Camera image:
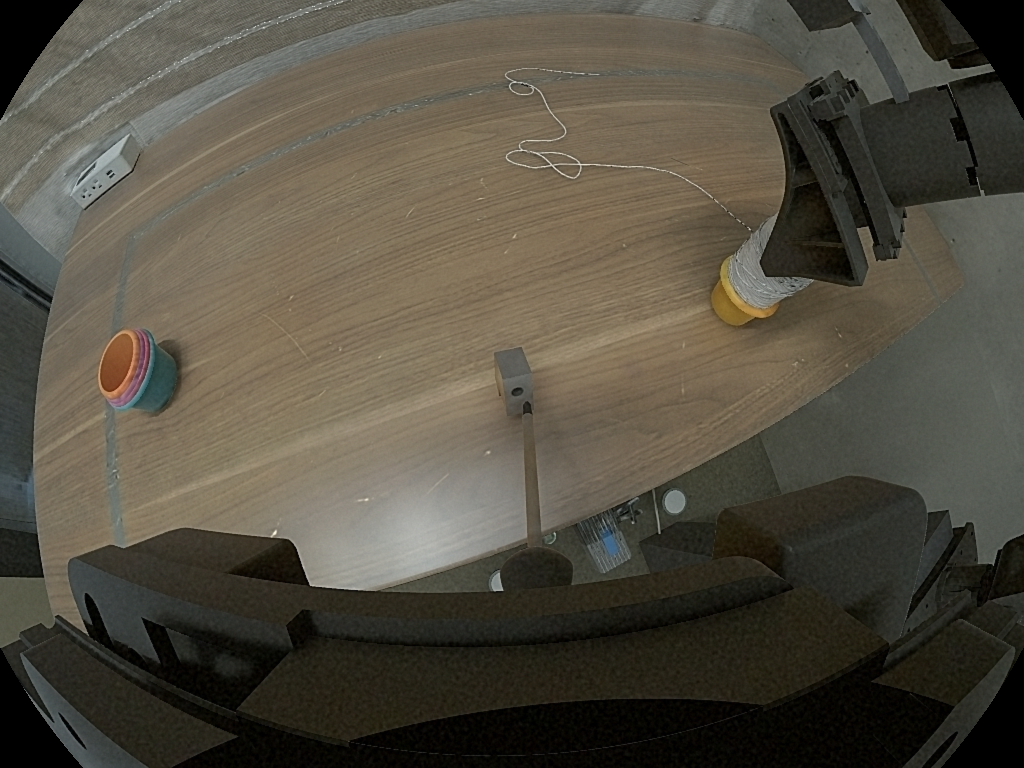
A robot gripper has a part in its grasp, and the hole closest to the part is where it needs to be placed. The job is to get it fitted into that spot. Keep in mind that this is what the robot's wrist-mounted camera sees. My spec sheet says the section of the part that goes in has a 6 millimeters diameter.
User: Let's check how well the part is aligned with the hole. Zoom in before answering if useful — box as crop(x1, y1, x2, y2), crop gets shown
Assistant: crop(470, 360, 570, 460)
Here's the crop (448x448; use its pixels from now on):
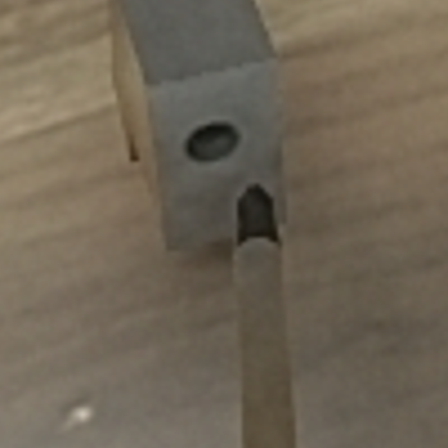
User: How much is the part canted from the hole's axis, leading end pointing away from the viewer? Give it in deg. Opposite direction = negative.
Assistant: 13
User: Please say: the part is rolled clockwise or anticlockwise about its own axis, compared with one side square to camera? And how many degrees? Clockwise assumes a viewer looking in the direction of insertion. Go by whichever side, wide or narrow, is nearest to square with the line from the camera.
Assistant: Can't tell exactly from this view: probably between 23° clockwise and 10° anticlockwise. A closer look or another angle would help.
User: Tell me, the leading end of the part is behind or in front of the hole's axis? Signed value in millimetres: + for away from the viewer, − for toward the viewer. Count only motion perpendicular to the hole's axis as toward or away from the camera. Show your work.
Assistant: Leading end at (254, 188), hole at (211, 142)
Gap along the axis ≈ 2.6 mm
Pushed straight in, it lands at (249, 174)
Its miss has a component of 42.1 px away from the viewer
Scale that way ≈ 5.09 px/mm
Offset = 42.1 / 5.09 = 8.3 mm
=> 8.3
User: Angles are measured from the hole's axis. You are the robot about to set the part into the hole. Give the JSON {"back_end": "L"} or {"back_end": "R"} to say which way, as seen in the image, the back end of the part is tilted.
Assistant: {"back_end": "L"}
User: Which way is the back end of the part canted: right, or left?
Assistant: It's canted left.
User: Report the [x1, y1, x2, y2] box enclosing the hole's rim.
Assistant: [186, 123, 237, 160]
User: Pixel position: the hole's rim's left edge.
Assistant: (187, 151)
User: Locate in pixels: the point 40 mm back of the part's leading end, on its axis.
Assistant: (266, 402)
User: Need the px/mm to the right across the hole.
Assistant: 7.8
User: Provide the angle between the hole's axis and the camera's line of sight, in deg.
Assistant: 48°
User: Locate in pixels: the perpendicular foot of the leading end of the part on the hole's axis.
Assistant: (216, 157)
